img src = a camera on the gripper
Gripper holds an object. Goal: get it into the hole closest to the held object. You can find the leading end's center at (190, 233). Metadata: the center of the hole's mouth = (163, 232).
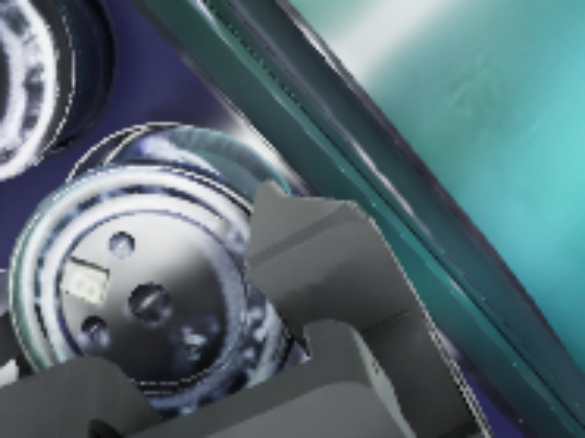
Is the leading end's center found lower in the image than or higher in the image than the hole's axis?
higher

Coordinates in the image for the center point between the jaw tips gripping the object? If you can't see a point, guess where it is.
(150, 265)

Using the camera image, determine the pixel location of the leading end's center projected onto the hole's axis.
(158, 238)

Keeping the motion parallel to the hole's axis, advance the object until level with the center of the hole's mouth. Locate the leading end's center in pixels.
(194, 228)

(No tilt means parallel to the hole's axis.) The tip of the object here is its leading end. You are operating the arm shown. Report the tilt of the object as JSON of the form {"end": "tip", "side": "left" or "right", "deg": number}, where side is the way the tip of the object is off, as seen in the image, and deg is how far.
{"end": "tip", "side": "left", "deg": 2}

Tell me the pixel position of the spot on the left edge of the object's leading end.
(85, 228)

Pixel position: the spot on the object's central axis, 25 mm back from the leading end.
(178, 254)

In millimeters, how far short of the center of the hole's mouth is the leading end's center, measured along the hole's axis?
Can't tell exactly at this size: probably 0 to 24 mm. A closer look would help.
